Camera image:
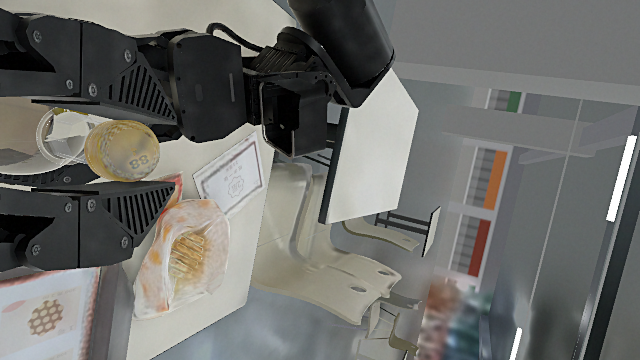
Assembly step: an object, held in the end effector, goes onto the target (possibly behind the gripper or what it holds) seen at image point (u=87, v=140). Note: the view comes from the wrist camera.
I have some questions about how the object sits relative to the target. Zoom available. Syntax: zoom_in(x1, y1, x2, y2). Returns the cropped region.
zoom_in(60, 100, 180, 220)
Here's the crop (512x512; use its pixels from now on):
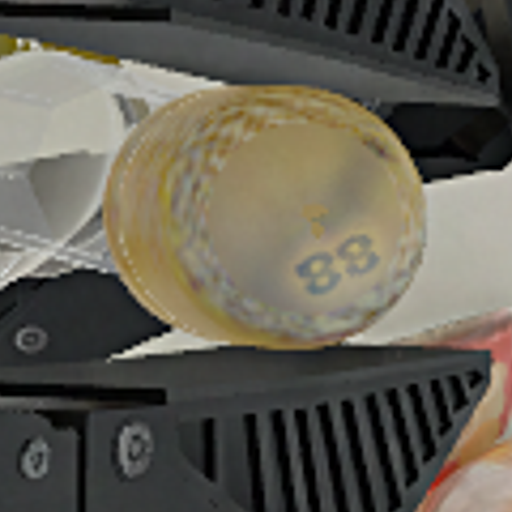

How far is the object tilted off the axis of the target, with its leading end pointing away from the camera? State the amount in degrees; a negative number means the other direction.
17

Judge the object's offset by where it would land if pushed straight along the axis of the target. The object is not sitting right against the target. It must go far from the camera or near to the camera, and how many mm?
Near to the camera, by 3.4 mm.

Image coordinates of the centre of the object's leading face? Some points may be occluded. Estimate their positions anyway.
(242, 215)

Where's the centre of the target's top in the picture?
(118, 172)

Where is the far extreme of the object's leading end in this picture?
(365, 239)

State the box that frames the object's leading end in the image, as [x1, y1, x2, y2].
[100, 86, 367, 343]

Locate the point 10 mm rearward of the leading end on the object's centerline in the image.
(281, 217)

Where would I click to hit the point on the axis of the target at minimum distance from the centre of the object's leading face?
(221, 195)

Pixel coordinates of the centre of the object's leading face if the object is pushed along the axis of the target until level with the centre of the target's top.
(140, 192)
